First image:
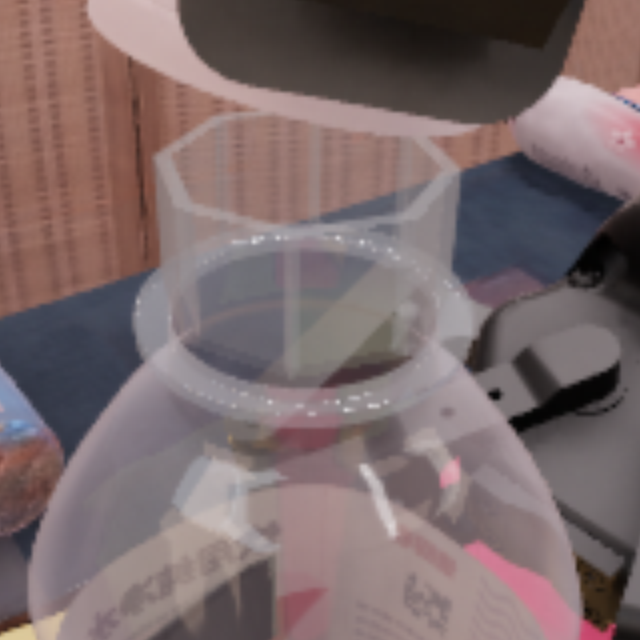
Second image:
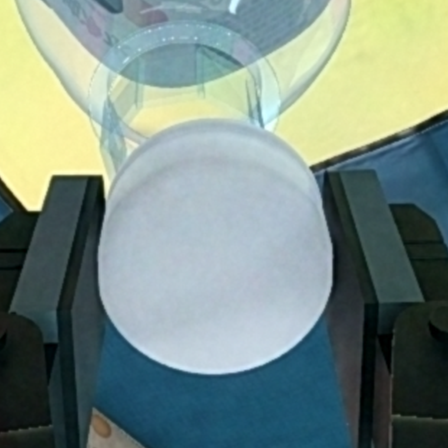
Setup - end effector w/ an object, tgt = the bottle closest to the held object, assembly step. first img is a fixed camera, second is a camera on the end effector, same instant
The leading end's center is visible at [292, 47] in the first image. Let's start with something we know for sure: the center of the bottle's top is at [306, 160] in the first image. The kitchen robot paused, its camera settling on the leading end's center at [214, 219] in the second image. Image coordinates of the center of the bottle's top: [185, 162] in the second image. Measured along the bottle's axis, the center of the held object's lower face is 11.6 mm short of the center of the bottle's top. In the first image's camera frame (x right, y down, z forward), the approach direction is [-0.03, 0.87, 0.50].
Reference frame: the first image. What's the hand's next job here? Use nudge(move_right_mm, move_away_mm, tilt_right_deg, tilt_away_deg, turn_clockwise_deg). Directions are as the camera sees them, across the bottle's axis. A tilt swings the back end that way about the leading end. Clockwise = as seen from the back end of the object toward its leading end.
nudge(1.3, 4.3, -14, -2, 0)
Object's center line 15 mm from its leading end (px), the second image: [215, 268]
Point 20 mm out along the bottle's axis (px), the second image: [185, 248]
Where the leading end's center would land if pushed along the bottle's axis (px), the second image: [212, 171]
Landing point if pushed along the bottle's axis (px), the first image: [290, 182]
